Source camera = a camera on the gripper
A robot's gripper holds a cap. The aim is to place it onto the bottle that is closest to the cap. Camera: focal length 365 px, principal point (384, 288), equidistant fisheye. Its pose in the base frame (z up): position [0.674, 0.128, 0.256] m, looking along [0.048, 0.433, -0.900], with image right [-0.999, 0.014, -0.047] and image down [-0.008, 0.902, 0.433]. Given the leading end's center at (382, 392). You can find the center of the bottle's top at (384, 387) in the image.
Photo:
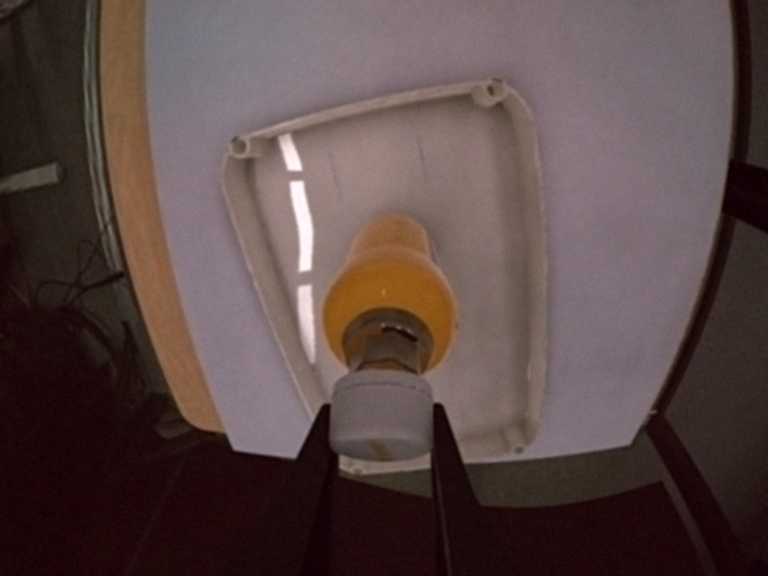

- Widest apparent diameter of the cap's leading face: 100 px
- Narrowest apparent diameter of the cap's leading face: 42 px
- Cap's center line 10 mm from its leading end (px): (381, 422)
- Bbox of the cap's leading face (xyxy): [332, 368, 432, 410]
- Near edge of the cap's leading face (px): (385, 368)
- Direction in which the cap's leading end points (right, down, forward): [0.02, -0.75, 0.66]
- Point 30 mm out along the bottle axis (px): (379, 456)
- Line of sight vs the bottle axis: 41°
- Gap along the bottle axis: 8.8 mm
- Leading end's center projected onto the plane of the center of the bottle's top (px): (383, 374)
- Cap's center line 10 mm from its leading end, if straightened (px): (380, 414)
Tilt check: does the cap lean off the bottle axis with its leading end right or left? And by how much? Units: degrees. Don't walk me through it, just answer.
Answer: 2° left
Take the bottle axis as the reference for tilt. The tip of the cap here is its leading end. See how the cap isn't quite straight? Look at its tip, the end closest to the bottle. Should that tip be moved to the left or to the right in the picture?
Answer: Right
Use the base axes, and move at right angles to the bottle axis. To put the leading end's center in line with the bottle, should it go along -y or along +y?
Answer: +y
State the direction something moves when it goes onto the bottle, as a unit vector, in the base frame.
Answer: [0.00, 0.00, -1.00]
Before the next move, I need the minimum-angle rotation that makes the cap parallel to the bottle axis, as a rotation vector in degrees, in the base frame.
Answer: [23, 1, 0]
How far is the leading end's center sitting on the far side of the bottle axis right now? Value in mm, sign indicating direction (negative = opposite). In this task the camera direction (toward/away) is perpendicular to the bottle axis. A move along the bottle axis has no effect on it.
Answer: -5.7
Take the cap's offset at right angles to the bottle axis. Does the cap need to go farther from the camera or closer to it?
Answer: Farther from the camera, by 5.7 mm.
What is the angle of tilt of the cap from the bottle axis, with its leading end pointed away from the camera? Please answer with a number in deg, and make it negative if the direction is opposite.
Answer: -23
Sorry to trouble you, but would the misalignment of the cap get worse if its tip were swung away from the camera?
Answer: No
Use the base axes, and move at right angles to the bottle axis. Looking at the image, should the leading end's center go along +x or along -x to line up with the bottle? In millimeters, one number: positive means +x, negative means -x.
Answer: -0.2
